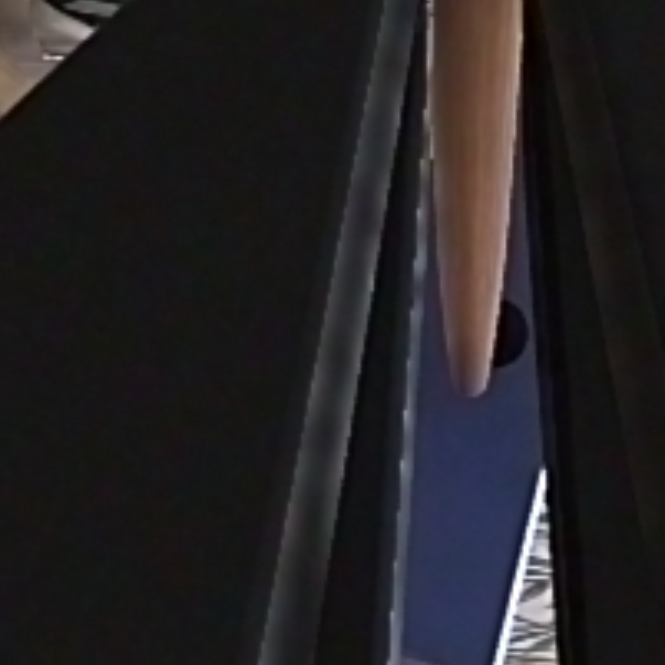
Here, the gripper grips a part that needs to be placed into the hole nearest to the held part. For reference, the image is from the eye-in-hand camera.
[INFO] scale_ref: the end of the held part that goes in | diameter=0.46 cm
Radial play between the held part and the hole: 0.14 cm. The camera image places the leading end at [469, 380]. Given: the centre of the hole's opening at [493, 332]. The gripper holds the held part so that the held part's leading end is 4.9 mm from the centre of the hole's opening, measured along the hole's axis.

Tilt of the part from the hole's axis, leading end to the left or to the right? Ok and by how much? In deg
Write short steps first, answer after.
Leading end at [469, 380]
50 mm back along its center line: [471, 277]
If it were straight, that would be at [474, 228]
The difference has a component of 2.6 px to the left
At about 11.99 px/mm, that's 2.6 / 11.99 = 0.2 mm
Its rear end leans asin(0.2 / 50) = 0° that way
=> 0°

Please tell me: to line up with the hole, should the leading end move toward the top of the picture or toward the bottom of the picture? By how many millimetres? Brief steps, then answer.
Leading end at [469, 380], hole at [493, 332]
Gap along the axis ≈ 4.9 mm
Pushed straight in, it lands at [469, 392]
Its miss has a component of 60.2 px toward the bottom of the picture
Scale that way ≈ 9.72 px/mm
Offset = 60.2 / 9.72 = 6.2 mm
=> Up, 6.2 mm

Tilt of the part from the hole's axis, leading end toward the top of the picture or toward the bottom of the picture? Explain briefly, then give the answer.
Leading end at [469, 380]
50 mm back along its center line: [471, 277]
If it were straight, that would be at [474, 228]
The difference has a component of 48.1 px toward the bottom of the picture
At about 11.86 px/mm, that's 48.1 / 11.86 = 4.1 mm
Its rear end leans asin(4.1 / 50) = 5° that way, so its leading end points toward the top of the picture
=> Up
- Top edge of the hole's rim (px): [494, 297]
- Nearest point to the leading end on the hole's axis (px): [494, 319]
